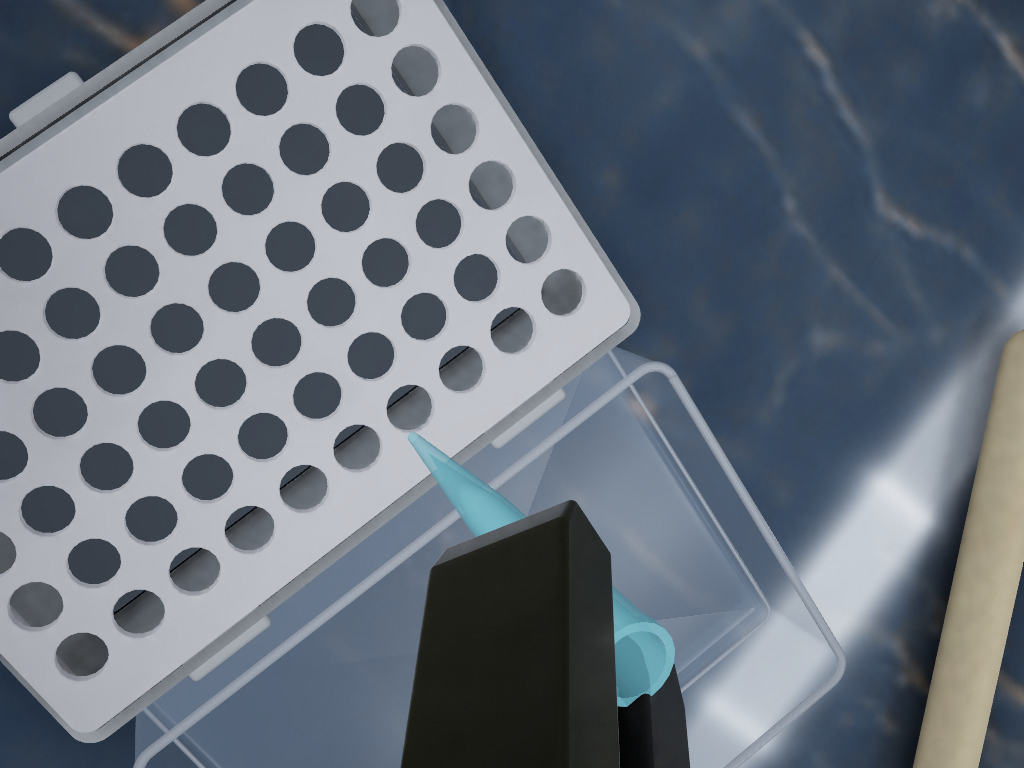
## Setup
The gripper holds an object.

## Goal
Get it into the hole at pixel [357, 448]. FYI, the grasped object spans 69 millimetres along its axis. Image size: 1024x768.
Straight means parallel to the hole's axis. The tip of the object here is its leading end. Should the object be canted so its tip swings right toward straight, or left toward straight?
Right
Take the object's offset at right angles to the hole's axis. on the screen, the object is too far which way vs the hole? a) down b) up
b
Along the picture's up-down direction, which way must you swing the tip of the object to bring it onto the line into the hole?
Downward
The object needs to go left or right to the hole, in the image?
Left
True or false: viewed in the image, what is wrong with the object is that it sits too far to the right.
True
